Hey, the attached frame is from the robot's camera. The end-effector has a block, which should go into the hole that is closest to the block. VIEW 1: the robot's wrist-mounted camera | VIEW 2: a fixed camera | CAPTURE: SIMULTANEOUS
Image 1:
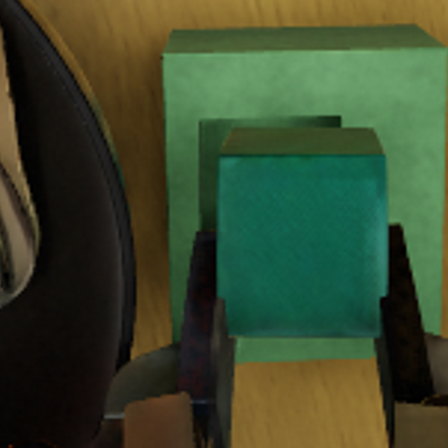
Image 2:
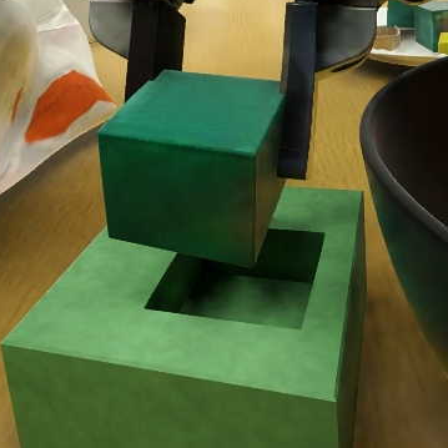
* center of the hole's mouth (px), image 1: (271, 193)
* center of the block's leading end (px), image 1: (303, 206)
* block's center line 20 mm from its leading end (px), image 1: (300, 240)
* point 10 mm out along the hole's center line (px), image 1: (273, 210)
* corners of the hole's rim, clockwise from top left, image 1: (196, 119), (343, 115), (342, 263), (201, 269)
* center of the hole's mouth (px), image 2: (241, 267)
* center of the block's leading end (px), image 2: (204, 205)
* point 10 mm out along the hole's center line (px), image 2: (237, 227)
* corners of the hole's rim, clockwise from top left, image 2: (196, 222), (325, 232), (303, 330), (141, 308)
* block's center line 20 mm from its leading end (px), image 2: (203, 122)
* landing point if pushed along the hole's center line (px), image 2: (211, 274)
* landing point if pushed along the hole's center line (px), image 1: (296, 177)
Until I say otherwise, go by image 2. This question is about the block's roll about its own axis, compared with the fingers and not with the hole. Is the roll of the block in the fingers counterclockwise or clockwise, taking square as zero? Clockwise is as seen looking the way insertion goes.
clockwise
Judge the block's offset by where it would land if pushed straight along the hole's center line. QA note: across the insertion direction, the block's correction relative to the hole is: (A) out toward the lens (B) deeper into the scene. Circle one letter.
B
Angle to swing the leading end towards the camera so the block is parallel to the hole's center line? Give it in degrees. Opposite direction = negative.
7
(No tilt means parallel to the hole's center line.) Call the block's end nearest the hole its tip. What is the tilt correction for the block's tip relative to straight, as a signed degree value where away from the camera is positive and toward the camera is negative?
-7°
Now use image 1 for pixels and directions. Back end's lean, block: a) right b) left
b
